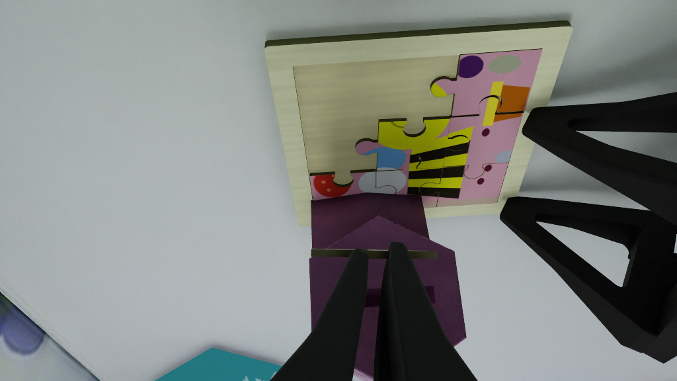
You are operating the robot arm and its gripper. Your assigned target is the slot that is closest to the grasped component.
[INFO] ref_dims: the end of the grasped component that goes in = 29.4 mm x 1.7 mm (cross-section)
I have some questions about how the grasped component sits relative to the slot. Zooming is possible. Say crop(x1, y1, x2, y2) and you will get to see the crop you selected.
crop(220, 120, 480, 380)
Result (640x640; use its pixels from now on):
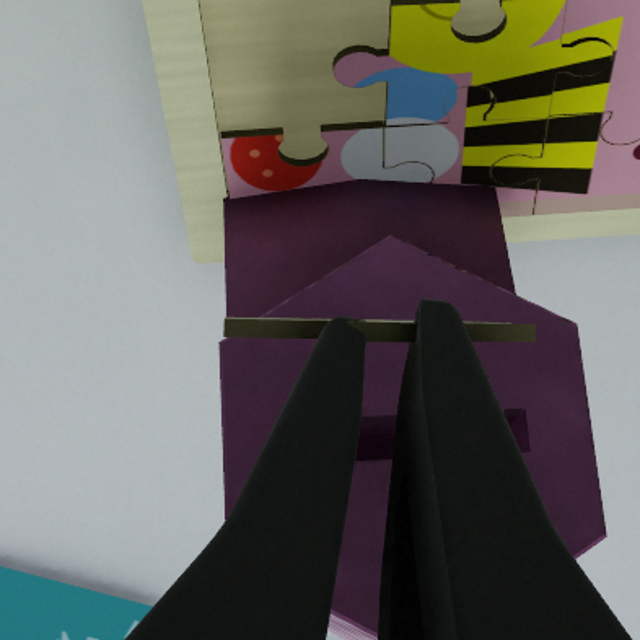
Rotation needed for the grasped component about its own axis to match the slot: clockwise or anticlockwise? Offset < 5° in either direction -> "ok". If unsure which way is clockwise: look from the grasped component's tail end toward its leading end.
ok
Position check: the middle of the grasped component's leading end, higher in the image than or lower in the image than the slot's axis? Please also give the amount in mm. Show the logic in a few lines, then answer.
Leading end at (344, 325), slot at (408, 436)
Gap along the axis ≈ 27.7 mm
Pushed straight in, it lands at (335, 377)
Its miss has a component of 58.7 px toward the top of the picture
Scale that way ≈ 7.02 px/mm
Offset = 58.7 / 7.02 = 8.4 mm
Answer: 8.4 mm higher
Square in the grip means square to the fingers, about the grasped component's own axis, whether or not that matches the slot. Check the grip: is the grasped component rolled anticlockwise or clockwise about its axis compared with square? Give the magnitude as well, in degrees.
7° anticlockwise
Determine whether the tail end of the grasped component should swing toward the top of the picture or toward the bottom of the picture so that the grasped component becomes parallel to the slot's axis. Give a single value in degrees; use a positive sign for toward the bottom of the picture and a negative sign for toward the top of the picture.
-16
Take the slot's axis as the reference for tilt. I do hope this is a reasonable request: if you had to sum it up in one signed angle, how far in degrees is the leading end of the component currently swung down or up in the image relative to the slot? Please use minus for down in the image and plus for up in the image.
+16°
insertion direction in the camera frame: [-0.01, 0.37, 0.93]
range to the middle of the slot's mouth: 18.9 cm
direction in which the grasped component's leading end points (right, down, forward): [-0.04, 0.10, 0.99]
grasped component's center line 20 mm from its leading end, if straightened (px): (352, 277)
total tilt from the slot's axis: 16°
